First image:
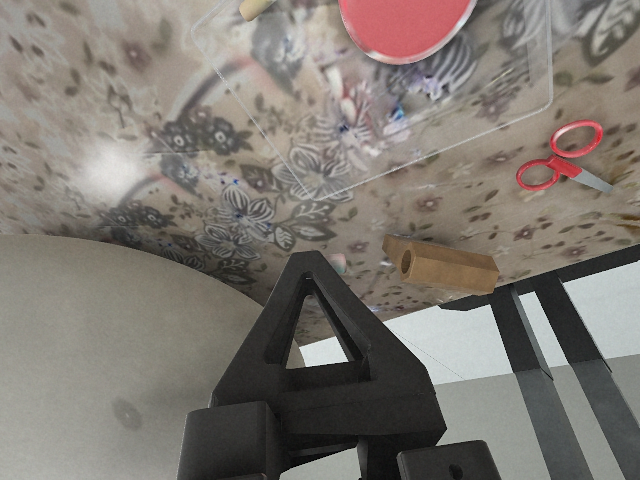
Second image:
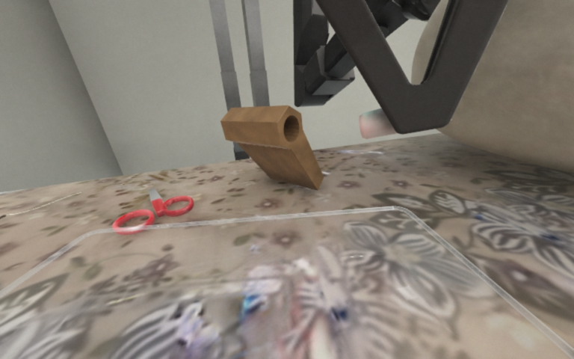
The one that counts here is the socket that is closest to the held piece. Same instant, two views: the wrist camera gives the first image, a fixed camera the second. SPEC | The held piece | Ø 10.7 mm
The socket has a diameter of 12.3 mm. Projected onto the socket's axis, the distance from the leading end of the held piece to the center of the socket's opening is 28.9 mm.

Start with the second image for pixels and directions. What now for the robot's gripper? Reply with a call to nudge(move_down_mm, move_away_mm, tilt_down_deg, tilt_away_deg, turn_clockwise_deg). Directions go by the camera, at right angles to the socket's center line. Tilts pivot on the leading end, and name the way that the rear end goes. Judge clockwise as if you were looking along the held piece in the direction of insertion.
nudge(1.9, -9.4, 15, -8, 0)
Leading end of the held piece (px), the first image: [344, 263]
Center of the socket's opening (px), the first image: [405, 261]
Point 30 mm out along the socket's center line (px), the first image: [346, 250]
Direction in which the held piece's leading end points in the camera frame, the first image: [0.99, -0.12, 0.08]
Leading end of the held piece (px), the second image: [361, 127]
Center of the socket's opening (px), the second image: [291, 129]
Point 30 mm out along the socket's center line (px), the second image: [355, 132]
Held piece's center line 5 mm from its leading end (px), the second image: [374, 124]
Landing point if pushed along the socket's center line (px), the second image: [303, 125]
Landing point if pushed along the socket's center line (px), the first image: [399, 273]
